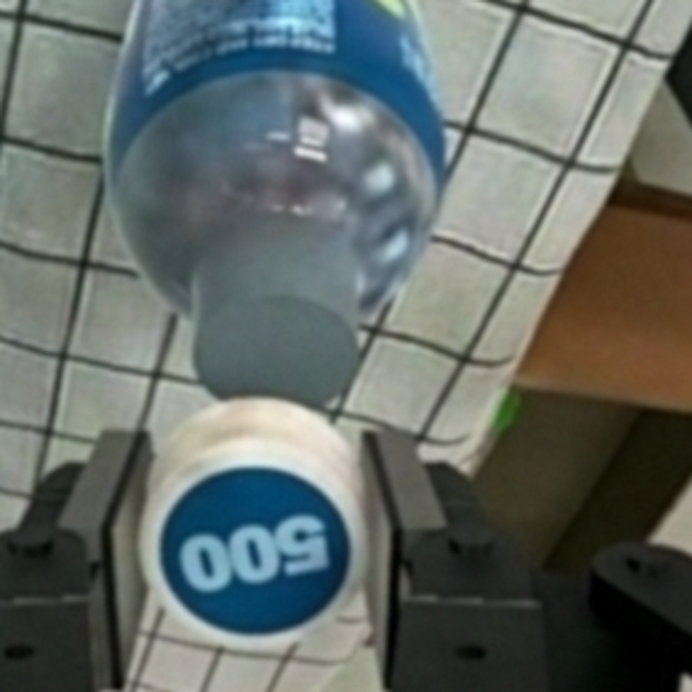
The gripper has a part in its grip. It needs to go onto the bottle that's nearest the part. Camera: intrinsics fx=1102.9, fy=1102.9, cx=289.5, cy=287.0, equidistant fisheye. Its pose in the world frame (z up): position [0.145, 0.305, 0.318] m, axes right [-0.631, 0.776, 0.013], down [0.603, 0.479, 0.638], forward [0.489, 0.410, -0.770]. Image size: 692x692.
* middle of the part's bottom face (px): [255, 501]
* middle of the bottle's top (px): [276, 359]
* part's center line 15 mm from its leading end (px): [255, 547]
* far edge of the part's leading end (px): [256, 596]
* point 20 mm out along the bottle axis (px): [277, 461]
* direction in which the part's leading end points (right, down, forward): [-0.02, -0.22, 0.98]
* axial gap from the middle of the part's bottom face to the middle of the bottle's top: 18.1 mm
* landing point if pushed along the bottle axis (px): [256, 410]
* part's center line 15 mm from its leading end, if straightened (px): [254, 586]

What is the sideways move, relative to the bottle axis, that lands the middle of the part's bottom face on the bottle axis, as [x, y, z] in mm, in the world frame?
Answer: [-10.4, -4.4, 0.0]

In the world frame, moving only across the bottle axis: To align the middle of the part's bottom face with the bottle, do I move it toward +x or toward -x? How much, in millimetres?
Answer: -x, 10.4 mm

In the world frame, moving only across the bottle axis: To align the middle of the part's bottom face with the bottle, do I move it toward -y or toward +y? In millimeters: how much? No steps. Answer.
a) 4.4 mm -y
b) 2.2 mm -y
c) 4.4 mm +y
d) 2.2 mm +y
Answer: a

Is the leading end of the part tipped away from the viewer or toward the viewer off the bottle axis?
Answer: away

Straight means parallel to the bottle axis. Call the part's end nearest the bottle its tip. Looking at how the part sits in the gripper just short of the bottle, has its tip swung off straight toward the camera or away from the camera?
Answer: Its tip has swung 27° away from the camera.

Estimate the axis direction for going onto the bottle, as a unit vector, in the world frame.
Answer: [0.00, 0.00, -1.00]

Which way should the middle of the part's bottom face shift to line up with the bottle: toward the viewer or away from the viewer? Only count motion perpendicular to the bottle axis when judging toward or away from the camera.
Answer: toward

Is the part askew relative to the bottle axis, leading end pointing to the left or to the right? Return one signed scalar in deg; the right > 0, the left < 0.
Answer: 0
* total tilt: 27°
